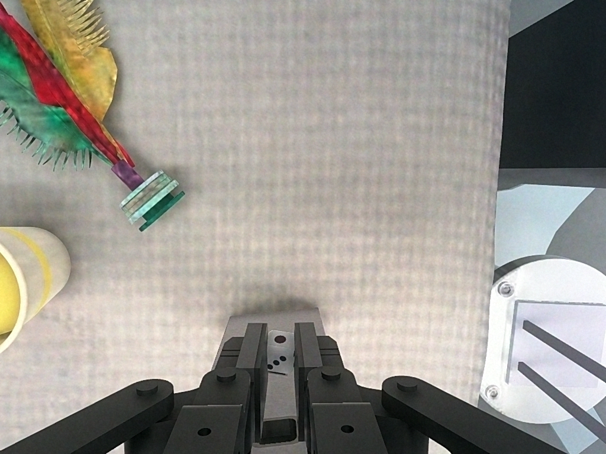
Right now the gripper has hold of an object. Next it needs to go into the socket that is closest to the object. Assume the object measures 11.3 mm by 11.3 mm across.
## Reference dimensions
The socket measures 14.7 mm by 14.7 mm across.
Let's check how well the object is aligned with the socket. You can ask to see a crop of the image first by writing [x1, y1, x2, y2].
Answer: [200, 274, 380, 454]
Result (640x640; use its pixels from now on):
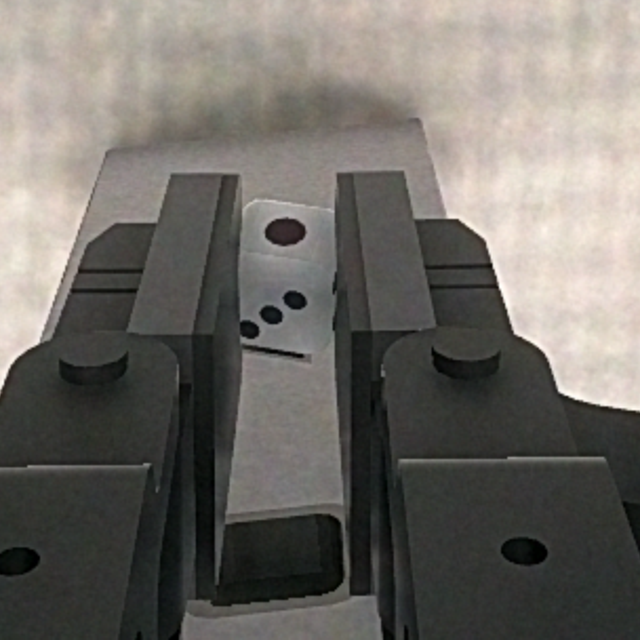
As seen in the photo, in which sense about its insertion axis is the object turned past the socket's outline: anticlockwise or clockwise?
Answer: clockwise
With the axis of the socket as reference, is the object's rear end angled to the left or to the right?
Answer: Right
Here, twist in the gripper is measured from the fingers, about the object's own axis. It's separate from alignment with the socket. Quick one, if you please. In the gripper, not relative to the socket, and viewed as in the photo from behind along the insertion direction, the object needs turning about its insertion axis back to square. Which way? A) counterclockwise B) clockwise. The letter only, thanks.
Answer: A
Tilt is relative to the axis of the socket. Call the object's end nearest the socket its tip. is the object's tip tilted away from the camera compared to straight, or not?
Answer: yes
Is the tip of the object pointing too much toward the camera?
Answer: No
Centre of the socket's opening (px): (272, 557)
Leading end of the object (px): (286, 318)
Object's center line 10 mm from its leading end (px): (285, 241)
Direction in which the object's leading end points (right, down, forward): [-0.02, 0.89, 0.45]
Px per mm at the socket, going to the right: 9.7
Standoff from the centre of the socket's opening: 25.7 mm
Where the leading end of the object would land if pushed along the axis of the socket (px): (309, 554)
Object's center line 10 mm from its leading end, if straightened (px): (276, 224)
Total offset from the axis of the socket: 3.8 mm
